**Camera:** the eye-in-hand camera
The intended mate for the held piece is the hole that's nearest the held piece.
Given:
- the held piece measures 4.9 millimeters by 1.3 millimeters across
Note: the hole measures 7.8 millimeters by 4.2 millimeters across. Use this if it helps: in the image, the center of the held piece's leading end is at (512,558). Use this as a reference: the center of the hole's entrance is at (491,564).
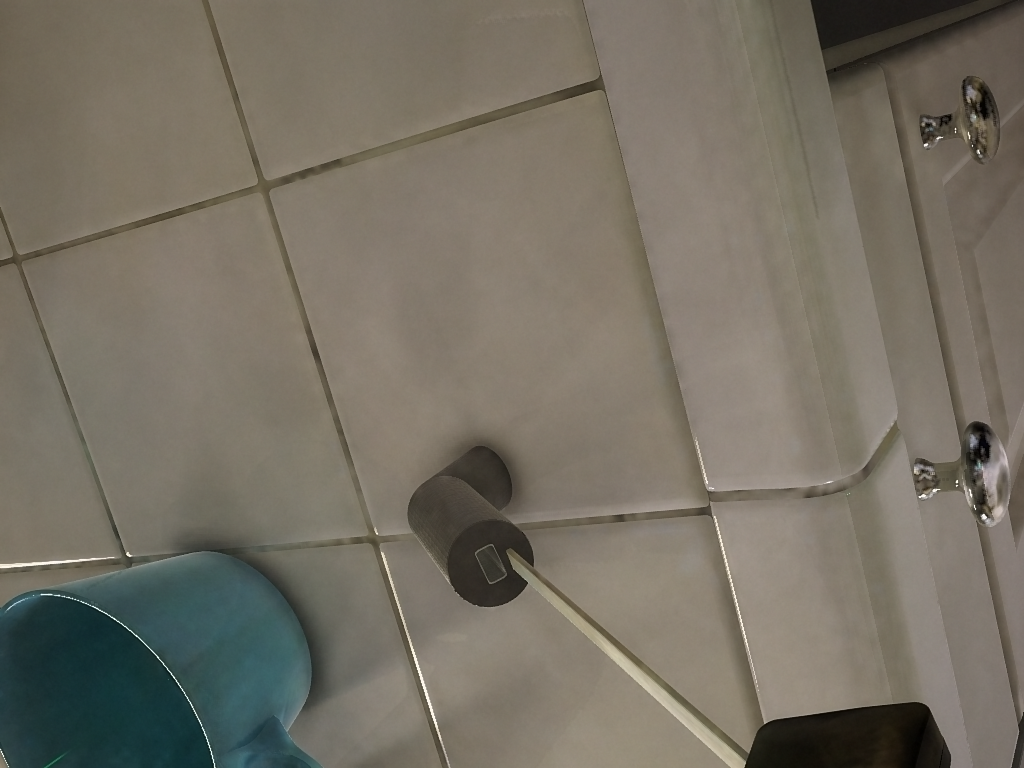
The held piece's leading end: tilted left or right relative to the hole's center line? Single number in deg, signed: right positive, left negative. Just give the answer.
-4

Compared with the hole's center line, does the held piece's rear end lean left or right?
right

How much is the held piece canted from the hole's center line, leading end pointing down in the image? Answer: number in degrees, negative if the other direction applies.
-2

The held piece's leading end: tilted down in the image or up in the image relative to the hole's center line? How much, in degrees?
up, 2°

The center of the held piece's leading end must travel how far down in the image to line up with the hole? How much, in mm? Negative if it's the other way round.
2.7

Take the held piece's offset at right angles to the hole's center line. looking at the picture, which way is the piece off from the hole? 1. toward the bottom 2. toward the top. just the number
2
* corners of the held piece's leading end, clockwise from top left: (505,550), (511,547), (518,567), (513,569)
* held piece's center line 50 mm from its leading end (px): (592,630)
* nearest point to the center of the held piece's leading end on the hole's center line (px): (498,571)
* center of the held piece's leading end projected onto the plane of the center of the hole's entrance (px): (505,551)
